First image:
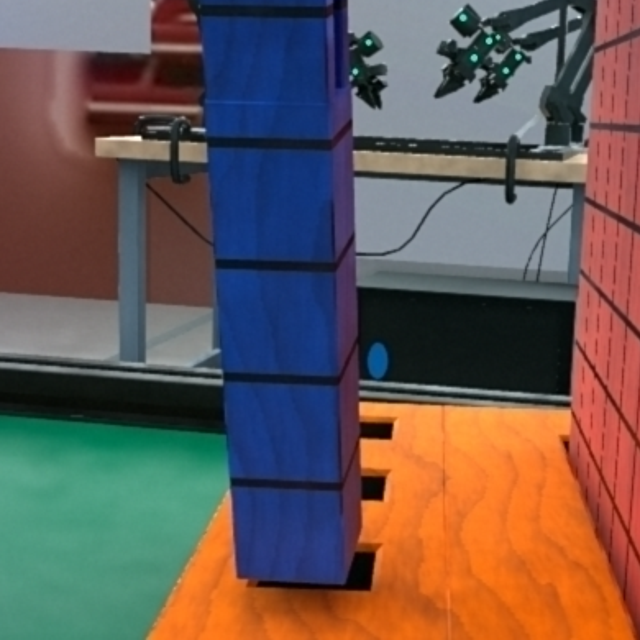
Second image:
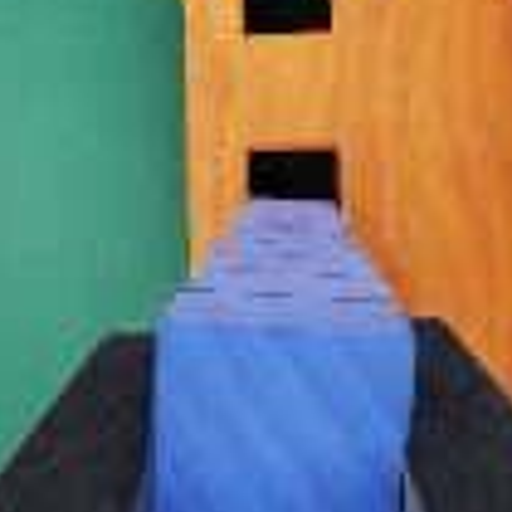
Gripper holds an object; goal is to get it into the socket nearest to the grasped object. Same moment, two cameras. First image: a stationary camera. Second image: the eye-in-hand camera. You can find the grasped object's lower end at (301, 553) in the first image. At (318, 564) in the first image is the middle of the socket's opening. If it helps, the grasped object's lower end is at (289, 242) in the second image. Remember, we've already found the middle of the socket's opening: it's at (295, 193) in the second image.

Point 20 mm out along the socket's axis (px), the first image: (322, 425)
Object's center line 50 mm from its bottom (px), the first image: (284, 182)
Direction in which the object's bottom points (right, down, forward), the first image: [-0.01, 0.94, 0.34]
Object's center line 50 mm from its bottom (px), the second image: (288, 275)
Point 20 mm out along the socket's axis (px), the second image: (299, 175)
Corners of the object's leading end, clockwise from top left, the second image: (249, 197), (335, 202), (330, 287), (244, 282)
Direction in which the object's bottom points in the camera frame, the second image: [0.03, 0.10, 0.99]
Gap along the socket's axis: 5 mm
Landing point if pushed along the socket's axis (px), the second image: (288, 245)
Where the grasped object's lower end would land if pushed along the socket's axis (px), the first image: (300, 589)
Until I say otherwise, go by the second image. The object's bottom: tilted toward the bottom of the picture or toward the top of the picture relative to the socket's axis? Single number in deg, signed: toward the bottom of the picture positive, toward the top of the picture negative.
-11
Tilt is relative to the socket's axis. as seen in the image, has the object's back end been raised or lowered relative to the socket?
it's been lowered.
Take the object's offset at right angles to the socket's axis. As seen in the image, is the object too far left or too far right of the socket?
Too far left
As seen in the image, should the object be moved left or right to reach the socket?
Right
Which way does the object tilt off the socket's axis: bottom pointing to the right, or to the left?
Right
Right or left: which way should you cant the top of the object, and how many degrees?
Right, 2 degrees
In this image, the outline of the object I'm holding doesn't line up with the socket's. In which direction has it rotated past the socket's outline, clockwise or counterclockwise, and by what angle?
Clockwise, 5°.
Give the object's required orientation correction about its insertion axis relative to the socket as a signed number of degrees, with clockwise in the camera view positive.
-5°
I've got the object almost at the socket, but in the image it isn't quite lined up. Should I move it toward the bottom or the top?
top
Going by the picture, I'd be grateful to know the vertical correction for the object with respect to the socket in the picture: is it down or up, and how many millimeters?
Up, 9 mm
